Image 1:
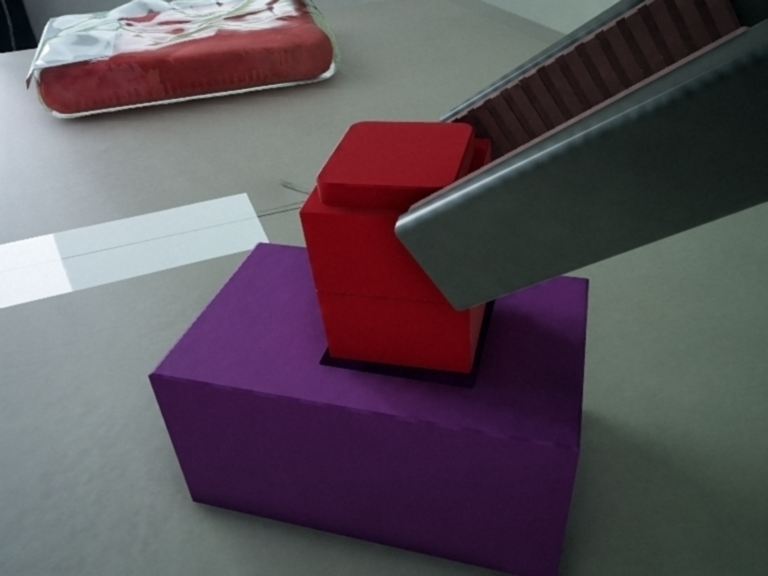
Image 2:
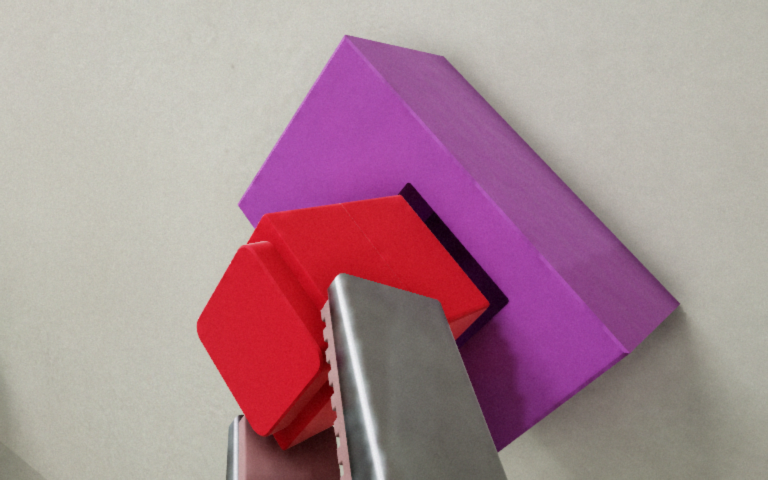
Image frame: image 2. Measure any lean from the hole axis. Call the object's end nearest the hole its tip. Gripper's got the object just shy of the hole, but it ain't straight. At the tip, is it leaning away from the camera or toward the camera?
Toward

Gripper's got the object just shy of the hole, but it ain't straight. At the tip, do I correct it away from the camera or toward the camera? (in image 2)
Away
